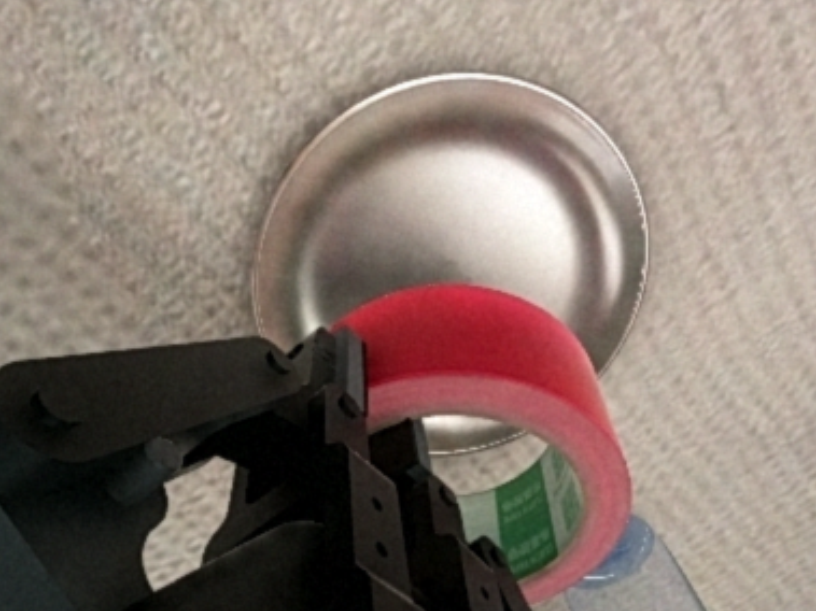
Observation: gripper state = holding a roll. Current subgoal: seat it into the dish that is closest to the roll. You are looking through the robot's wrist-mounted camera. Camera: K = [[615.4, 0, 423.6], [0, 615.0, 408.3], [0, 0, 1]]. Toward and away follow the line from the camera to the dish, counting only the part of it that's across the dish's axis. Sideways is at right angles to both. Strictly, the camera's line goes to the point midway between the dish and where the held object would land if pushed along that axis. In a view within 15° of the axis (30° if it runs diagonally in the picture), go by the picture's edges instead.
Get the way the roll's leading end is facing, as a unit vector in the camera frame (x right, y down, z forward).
[0.01, -0.63, 0.78]

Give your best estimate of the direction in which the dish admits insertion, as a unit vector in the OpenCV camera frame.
[-0.16, -0.55, 0.82]

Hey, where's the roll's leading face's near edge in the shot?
(389, 293)

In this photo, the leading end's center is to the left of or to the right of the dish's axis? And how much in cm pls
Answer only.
Left, 1.92 cm

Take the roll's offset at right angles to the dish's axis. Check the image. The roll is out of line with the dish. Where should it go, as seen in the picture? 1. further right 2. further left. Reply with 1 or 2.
1

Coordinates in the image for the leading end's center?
(447, 419)

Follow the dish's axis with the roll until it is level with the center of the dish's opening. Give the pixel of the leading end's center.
(434, 379)

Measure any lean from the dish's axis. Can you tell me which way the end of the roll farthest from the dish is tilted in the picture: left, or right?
Left

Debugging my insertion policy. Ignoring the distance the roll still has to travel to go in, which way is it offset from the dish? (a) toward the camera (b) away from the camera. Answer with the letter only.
b

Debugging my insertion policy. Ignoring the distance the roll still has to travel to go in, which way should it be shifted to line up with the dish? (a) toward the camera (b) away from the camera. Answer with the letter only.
a

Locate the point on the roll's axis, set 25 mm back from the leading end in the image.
(449, 472)

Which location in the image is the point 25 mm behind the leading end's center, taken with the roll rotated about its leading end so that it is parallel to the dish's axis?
(463, 466)

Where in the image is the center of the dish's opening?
(458, 298)
